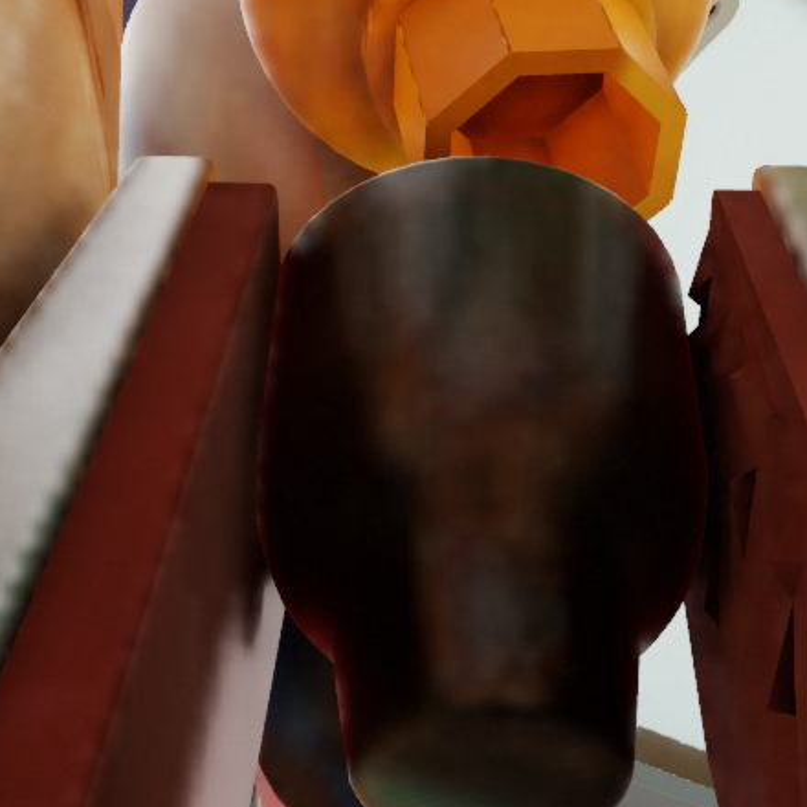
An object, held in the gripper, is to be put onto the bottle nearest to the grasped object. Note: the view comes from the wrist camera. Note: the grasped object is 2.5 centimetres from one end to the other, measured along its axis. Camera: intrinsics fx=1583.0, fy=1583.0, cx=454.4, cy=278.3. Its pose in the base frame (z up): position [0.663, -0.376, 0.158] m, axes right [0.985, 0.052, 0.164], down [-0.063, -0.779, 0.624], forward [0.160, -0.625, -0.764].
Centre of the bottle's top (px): (552, 165)

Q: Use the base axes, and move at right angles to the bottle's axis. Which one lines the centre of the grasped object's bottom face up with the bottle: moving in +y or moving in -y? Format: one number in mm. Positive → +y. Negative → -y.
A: 0.4
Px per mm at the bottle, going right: 18.8
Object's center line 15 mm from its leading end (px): (480, 565)
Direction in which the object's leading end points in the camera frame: [0.00, -0.67, 0.75]
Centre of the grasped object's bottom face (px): (477, 312)
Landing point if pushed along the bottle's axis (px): (440, 176)

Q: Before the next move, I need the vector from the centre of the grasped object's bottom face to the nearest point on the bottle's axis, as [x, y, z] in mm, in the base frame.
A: [6.1, 0.4, 0.0]
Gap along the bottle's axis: 11.2 mm

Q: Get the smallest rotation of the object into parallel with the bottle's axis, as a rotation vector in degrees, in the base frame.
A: [-3, 9, 0]
